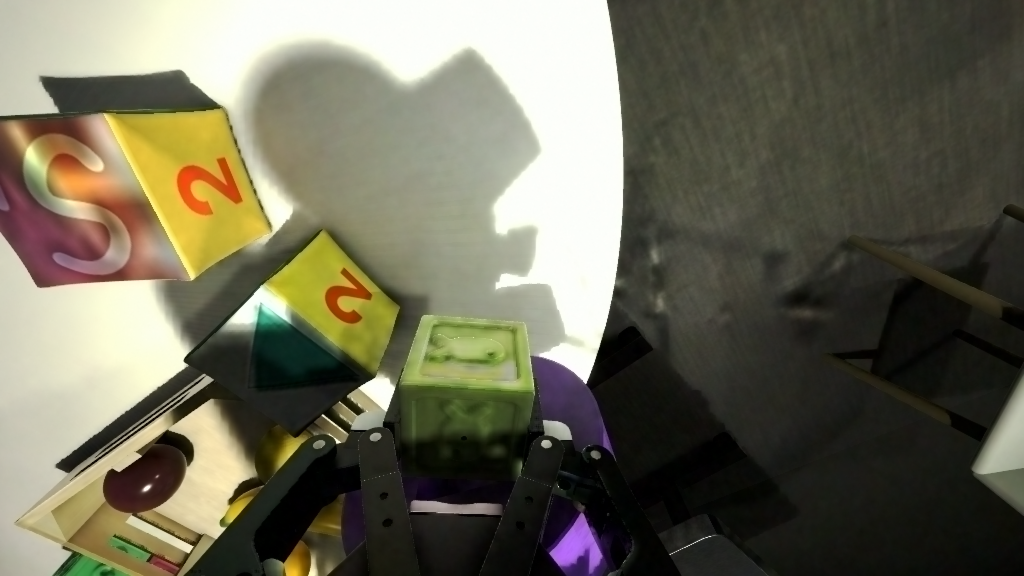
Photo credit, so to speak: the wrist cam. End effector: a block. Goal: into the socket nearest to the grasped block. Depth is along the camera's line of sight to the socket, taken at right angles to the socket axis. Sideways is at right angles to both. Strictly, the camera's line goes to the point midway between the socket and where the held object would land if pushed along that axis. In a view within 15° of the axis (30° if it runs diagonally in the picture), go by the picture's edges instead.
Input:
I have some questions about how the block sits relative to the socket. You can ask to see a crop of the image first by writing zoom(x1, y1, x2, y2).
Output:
zoom(340, 270, 600, 530)
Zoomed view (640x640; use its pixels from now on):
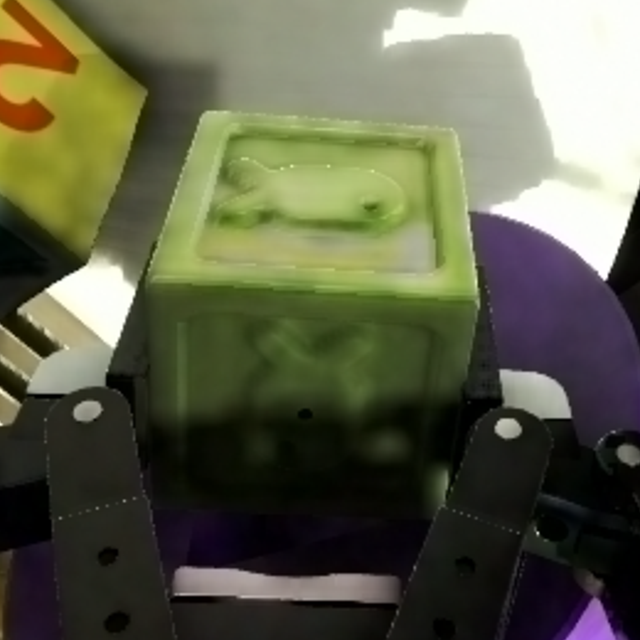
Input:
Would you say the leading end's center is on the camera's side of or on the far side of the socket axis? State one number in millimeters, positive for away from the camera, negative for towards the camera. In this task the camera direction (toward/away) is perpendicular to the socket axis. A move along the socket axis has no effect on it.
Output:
-7.9
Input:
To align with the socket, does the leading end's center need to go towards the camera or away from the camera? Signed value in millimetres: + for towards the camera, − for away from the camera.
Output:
-7.9
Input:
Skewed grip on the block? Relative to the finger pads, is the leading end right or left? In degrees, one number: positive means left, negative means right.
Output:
0
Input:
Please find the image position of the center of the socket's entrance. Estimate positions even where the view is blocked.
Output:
[317, 428]
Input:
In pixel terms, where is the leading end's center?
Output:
[308, 403]
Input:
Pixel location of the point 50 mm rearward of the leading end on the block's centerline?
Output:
[322, 209]
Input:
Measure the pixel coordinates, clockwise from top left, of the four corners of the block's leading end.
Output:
[201, 306], [429, 319], [442, 525], [148, 513]
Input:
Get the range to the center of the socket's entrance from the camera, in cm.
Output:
22.7 cm
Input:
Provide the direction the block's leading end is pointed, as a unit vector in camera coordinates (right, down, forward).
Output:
[-0.11, 0.89, 0.44]
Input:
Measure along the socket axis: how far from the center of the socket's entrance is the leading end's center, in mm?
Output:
14.8 mm
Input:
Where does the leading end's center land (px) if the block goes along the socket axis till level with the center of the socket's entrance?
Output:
[334, 448]
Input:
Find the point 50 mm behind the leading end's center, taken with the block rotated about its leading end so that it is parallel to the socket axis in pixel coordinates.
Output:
[204, 225]
